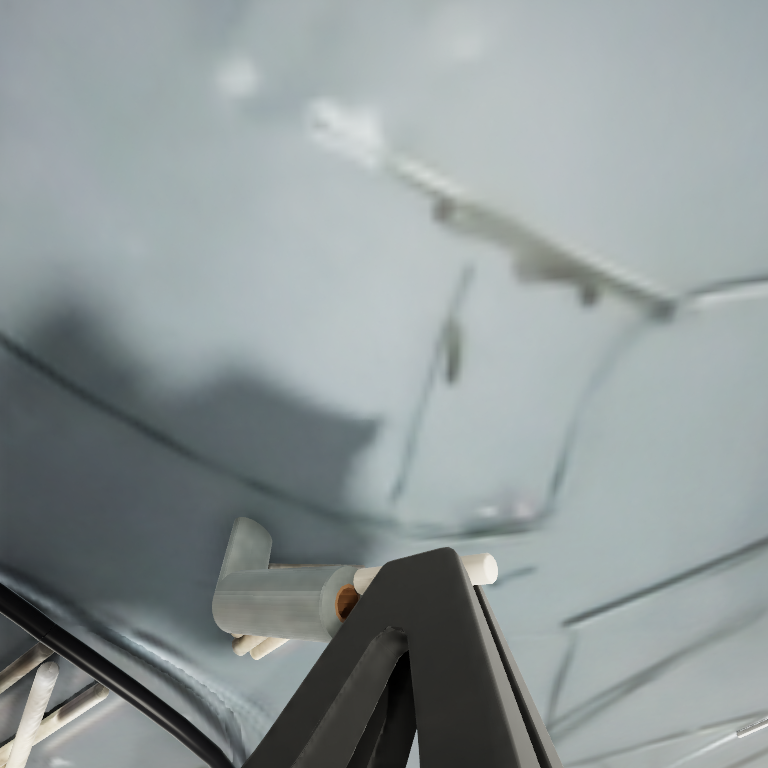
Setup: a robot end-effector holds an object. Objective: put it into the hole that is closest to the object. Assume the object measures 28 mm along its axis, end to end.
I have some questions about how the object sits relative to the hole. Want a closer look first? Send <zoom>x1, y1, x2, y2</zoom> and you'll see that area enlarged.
<zoom>310, 510, 510, 710</zoom>
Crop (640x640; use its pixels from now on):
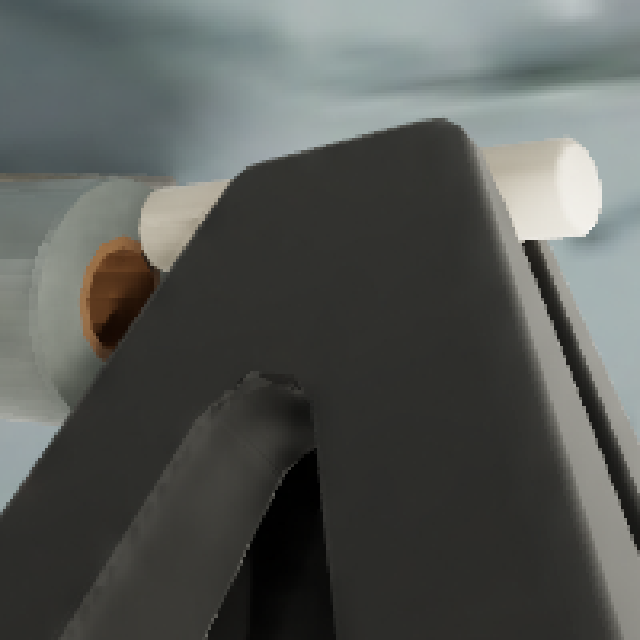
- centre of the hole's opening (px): (122, 299)
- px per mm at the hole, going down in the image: 18.5
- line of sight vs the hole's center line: 44.7°
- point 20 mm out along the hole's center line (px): (394, 306)
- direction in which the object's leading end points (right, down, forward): [-0.78, 0.31, 0.54]
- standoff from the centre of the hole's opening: 3 mm
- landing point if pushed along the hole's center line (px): (125, 230)

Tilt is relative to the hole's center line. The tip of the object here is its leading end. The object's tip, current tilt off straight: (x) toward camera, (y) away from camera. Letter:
x

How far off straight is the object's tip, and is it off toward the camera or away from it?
2.7°, toward the camera

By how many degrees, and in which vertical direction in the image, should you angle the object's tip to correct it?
3.6° up

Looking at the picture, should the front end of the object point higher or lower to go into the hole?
higher
